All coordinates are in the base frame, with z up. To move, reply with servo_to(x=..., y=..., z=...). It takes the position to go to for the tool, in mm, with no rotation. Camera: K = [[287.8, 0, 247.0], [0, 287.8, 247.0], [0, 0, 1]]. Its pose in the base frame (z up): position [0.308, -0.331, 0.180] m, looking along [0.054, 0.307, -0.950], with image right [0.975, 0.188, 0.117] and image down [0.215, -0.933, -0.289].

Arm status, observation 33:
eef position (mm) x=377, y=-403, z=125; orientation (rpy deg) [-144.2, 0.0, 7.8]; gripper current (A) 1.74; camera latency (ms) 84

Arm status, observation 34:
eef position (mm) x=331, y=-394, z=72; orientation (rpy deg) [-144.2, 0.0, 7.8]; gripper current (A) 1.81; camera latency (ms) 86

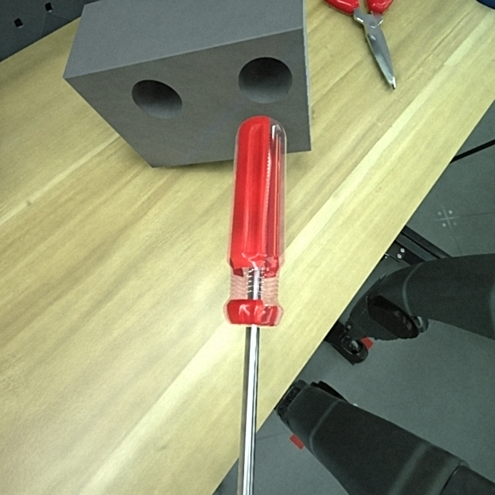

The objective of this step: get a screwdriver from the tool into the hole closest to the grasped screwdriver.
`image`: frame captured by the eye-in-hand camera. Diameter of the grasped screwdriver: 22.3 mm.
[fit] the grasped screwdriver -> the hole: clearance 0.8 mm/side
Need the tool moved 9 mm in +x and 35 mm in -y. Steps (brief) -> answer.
Now at x=331, y=-394, z=72
Move by x=9, y=-35, z=0
x: 331 + 9 = 340
y: -394 - 35 = -429
z: 72 + 0 = 72
=> servo_to(x=340, y=-429, z=72)

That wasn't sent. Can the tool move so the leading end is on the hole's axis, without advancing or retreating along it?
servo_to(x=331, y=-394, z=79)

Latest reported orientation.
[-144.2, 0.0, 7.8]

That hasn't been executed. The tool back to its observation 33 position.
servo_to(x=377, y=-403, z=125)
